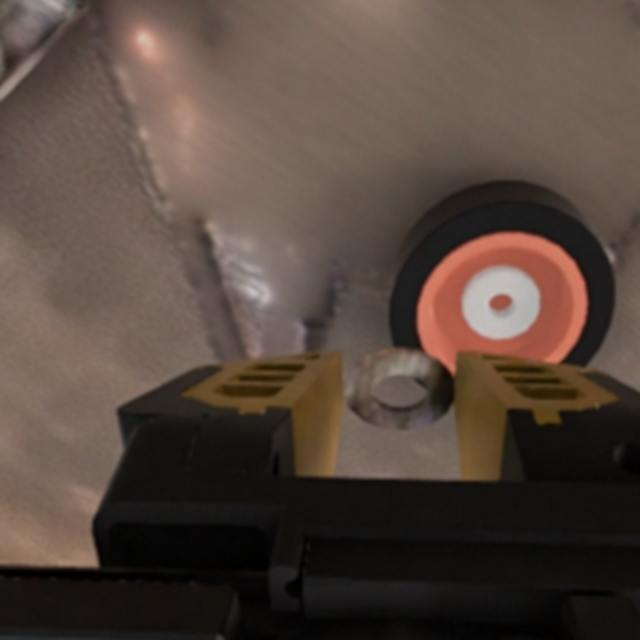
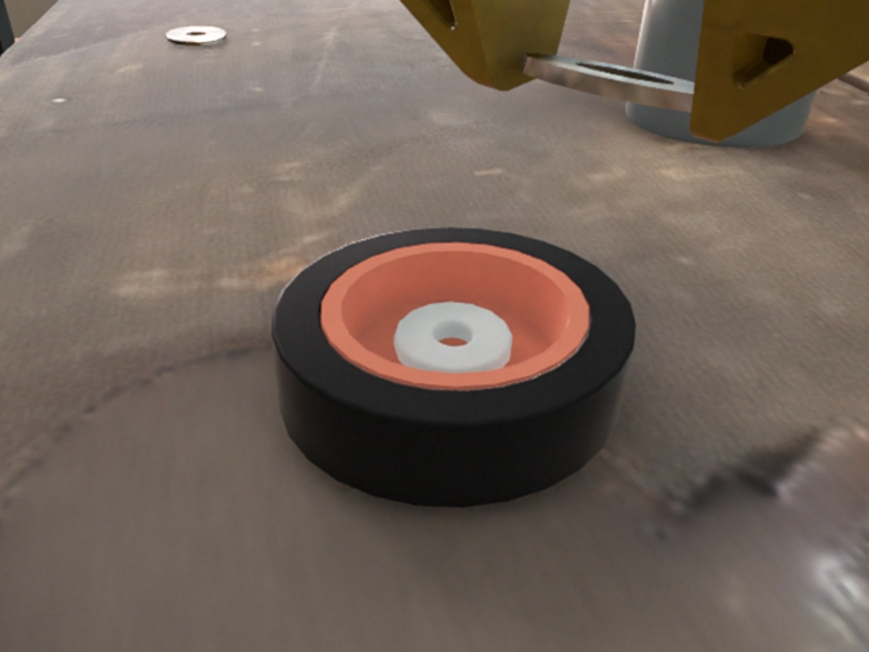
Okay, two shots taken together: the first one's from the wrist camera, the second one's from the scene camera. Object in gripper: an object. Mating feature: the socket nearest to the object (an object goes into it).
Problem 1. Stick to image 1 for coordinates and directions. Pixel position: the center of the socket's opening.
(502, 315)

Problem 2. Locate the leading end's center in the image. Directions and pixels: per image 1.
(400, 387)

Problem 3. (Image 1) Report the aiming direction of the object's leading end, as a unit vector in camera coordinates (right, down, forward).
[0.03, -0.65, 0.76]

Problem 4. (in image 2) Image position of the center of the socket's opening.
(455, 303)

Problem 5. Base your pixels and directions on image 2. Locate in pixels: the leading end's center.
(621, 89)

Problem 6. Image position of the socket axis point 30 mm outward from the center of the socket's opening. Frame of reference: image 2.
(464, 159)

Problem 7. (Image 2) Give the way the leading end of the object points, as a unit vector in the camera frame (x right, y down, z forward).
[-0.17, 0.89, 0.42]

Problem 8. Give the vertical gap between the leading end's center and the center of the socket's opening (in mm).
50.5 mm

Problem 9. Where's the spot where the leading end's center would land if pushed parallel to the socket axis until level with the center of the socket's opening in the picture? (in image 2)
(567, 390)

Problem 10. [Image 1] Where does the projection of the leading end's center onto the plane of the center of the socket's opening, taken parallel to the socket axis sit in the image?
(401, 290)

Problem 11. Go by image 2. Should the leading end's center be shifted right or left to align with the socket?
left

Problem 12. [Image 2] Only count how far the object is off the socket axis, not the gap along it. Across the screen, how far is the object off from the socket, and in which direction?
21.8 mm to the right

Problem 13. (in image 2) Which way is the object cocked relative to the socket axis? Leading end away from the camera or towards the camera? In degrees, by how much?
towards, 10°

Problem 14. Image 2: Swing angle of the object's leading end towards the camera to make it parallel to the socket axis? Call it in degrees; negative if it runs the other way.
-10

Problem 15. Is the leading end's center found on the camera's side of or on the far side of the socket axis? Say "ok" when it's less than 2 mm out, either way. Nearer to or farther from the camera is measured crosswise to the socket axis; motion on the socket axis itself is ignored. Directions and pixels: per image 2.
camera's side

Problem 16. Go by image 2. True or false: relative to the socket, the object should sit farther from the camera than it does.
True

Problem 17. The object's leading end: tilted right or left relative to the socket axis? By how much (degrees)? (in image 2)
left, 6°
